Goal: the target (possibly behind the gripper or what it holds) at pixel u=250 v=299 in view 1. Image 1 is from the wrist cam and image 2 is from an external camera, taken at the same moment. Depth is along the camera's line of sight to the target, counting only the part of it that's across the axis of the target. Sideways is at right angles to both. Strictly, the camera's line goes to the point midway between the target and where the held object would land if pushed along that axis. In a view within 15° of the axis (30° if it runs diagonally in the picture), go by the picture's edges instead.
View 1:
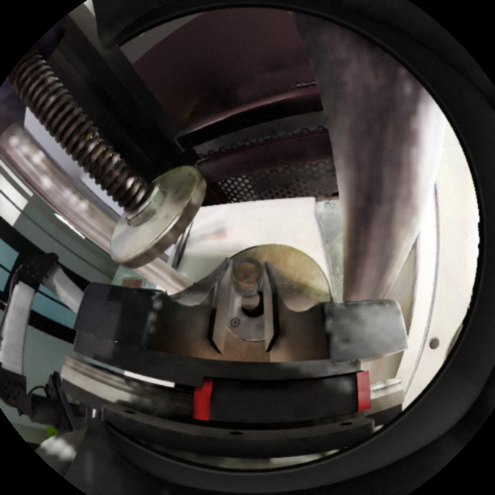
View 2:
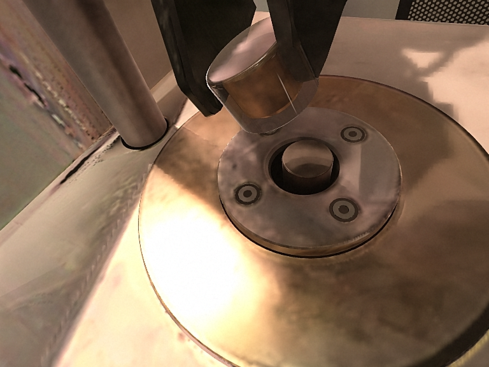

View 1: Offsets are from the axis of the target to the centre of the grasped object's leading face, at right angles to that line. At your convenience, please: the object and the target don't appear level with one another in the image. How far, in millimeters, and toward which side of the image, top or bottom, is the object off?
Toward the top, 9.3 mm
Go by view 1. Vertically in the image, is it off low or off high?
High
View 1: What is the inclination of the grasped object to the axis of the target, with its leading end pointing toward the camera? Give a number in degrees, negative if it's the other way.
-17
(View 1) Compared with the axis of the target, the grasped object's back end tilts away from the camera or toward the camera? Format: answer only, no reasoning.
toward
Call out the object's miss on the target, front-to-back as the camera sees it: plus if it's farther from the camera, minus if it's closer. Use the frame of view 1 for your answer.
-3.1 mm
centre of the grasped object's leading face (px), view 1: x=246, y=281
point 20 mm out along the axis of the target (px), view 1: x=240, y=291
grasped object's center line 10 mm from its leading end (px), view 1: x=246, y=275
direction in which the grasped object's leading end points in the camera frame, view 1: [-0.02, 0.59, 0.81]
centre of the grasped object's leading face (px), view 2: x=277, y=100
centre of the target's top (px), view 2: x=307, y=157
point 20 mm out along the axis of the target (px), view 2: x=309, y=113
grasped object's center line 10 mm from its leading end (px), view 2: x=258, y=71
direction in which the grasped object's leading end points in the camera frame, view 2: [0.55, 0.54, 0.63]
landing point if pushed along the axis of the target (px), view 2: x=281, y=164
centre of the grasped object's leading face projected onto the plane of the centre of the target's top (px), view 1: x=259, y=294
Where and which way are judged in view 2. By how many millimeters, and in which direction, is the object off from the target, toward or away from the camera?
3.4 mm toward the camera
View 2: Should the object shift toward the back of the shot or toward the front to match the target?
Toward the back
